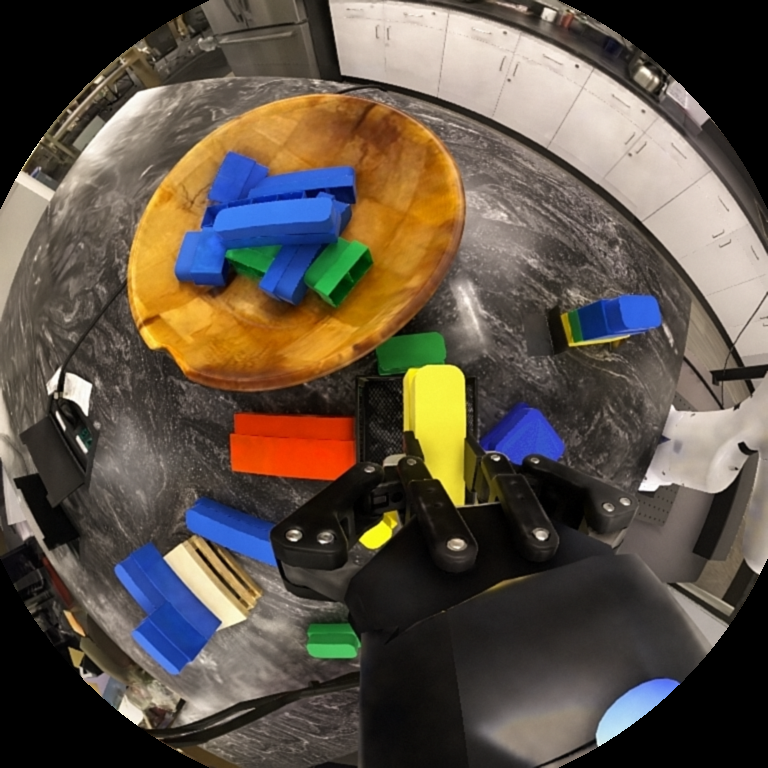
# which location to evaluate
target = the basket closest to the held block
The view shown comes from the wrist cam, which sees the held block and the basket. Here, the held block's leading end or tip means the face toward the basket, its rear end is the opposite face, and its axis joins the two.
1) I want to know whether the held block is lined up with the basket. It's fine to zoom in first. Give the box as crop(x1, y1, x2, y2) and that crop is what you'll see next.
crop(250, 280, 540, 570)
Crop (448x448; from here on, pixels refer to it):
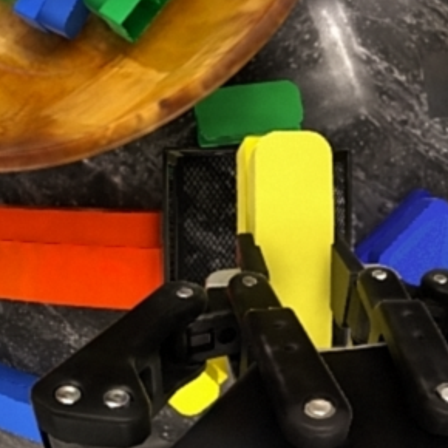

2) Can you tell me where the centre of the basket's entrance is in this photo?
x=259, y=253

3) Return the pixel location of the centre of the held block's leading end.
x=270, y=248

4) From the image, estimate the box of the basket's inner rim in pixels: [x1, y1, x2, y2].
[166, 149, 347, 349]

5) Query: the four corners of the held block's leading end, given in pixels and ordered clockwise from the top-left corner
x=236, y=150, x=300, y=150, x=300, y=342, x=237, y=345

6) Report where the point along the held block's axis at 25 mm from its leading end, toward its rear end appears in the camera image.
x=279, y=253

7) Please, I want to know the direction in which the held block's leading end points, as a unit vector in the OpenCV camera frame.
[-0.02, 0.12, 0.99]

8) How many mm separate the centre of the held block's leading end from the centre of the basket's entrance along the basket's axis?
Can't tell exactly when looking along the axis: roughly 0 to 22 mm. A side view would help.

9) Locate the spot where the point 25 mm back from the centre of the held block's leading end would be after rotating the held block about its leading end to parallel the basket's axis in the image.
x=277, y=257

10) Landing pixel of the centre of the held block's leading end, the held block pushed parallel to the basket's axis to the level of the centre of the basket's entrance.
x=266, y=244

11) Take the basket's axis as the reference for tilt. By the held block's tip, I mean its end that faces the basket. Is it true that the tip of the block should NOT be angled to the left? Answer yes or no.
yes

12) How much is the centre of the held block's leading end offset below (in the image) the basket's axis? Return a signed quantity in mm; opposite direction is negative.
-4.6

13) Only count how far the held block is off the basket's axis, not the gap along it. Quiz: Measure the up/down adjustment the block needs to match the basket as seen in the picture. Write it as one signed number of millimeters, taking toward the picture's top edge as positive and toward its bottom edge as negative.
-4.6 mm

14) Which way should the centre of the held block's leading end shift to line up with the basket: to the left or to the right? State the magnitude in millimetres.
3.7 mm left

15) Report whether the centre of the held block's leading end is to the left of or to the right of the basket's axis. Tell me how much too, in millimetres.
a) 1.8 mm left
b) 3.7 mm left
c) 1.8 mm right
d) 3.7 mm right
d

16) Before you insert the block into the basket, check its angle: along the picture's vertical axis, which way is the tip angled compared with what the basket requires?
Down
